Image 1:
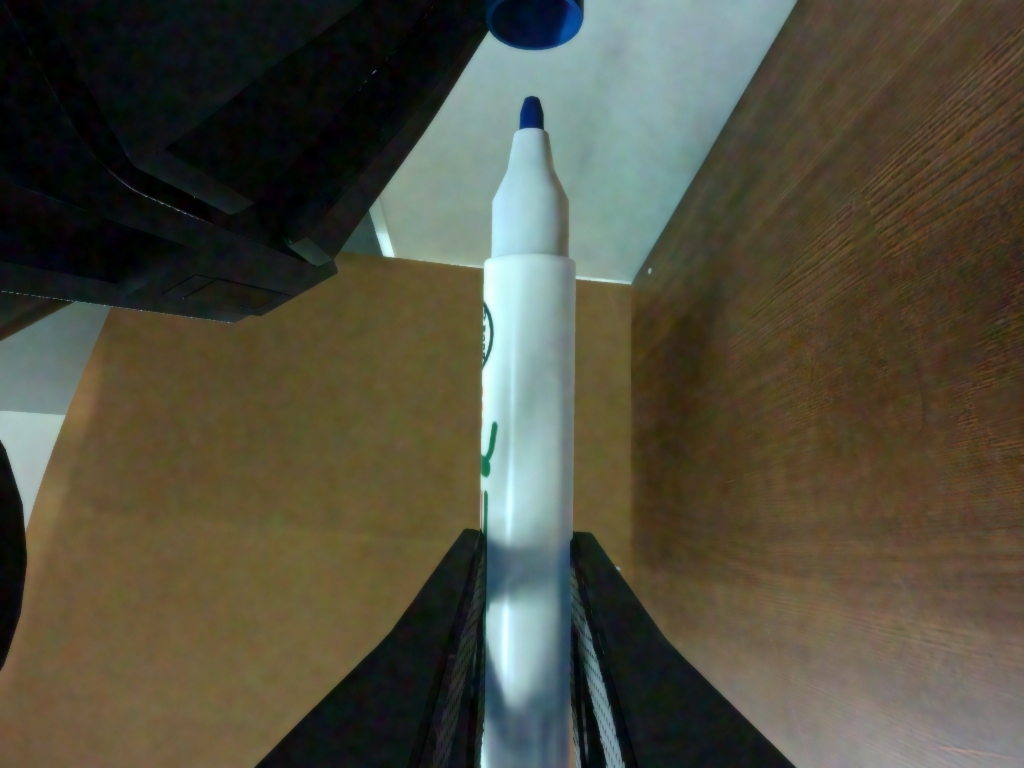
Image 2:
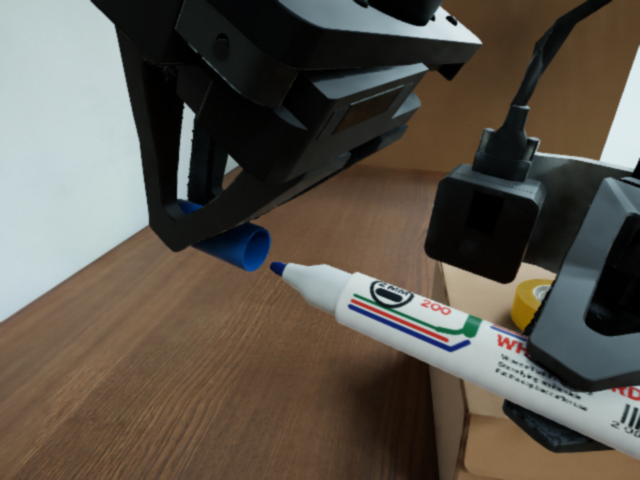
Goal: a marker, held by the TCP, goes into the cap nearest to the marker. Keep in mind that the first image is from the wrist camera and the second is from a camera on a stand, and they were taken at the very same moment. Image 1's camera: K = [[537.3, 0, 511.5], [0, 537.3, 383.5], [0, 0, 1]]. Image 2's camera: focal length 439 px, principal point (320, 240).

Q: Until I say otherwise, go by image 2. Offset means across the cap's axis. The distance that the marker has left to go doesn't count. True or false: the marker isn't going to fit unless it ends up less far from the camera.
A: False
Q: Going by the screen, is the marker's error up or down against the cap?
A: The error is down on the screen.
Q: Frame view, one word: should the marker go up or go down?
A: up
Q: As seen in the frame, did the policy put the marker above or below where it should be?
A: Below
